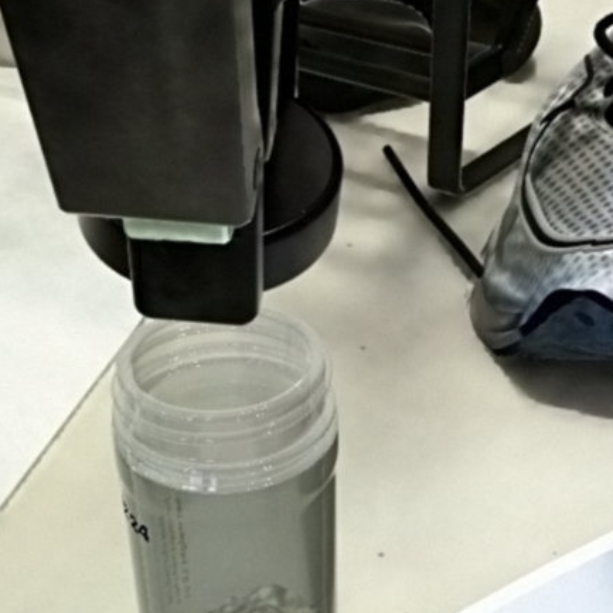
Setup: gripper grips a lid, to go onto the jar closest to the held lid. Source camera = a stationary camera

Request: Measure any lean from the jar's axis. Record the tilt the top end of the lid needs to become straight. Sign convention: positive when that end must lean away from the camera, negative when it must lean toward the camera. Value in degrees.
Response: 15°
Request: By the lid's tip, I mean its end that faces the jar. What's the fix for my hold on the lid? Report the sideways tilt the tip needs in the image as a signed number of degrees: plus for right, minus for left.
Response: 5°
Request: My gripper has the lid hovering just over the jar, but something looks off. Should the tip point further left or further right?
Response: Further right.
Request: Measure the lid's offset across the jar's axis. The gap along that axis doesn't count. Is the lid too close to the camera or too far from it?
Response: Too far
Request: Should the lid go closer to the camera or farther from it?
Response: Closer
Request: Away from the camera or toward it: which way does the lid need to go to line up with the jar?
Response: toward
